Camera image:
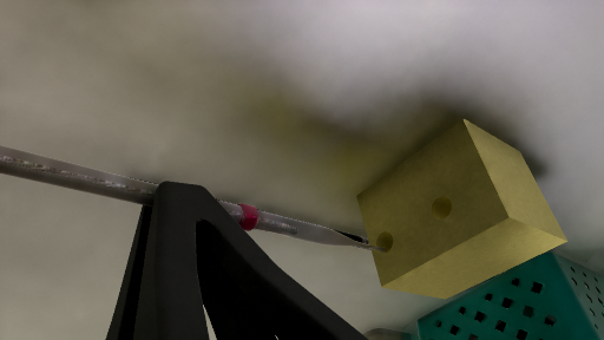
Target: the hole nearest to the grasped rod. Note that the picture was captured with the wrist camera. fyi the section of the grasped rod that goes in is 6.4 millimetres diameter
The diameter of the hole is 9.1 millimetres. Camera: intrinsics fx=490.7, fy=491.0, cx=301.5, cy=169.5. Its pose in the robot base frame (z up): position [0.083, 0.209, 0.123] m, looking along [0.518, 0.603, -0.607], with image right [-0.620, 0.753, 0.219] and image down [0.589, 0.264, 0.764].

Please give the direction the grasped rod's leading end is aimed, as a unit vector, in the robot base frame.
[0.01, 1.00, -0.02]
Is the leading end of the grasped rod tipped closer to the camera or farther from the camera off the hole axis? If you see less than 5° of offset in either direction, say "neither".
neither
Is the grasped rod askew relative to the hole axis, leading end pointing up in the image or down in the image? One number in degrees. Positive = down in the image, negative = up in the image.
-1
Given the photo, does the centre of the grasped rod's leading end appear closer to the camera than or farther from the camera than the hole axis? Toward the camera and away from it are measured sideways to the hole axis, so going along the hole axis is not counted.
Closer
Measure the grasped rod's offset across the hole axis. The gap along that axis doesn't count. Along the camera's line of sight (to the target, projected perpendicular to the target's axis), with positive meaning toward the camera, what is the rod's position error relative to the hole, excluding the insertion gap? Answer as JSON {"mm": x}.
{"mm": 5.1}
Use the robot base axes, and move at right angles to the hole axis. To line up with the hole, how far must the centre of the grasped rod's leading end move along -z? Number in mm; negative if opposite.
5.7
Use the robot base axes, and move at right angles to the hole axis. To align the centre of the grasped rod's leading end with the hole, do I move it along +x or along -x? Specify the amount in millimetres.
+x, 1.7 mm
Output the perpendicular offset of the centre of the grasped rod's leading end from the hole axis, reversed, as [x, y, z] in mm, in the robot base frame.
[1.7, 0.0, -5.7]
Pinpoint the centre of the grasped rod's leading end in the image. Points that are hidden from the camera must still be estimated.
(386, 250)
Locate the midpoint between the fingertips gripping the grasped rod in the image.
(173, 193)
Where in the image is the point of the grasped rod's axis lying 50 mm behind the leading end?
(293, 228)
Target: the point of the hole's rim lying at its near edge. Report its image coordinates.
(392, 244)
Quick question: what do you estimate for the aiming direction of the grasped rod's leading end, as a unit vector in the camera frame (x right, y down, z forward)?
[0.74, 0.25, 0.62]
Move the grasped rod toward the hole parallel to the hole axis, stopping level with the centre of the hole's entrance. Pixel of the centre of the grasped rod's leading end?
(391, 252)
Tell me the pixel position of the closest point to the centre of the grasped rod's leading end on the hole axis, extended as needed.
(378, 240)
